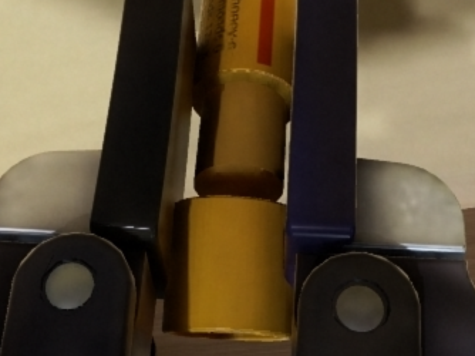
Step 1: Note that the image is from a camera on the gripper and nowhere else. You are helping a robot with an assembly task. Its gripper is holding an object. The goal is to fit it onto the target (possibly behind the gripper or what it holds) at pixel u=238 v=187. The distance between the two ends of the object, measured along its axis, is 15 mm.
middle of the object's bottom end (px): (234, 207)
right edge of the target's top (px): (283, 191)
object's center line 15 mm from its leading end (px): (227, 333)
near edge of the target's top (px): (240, 163)
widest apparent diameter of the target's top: 90 px
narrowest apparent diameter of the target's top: 46 px
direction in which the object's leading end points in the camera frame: [0.04, -0.96, 0.29]
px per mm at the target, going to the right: 7.8
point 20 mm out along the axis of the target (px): (227, 337)
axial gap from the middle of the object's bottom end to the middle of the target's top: 4.9 mm
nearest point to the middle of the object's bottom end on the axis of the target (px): (236, 221)
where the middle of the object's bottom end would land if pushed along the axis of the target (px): (236, 173)
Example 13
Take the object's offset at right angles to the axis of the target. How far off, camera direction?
3.5 mm too close to the camera.
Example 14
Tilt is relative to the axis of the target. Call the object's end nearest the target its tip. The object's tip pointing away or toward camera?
toward
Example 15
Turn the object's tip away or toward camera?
away
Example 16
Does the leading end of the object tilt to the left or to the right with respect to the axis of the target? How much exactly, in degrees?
left, 1 degree
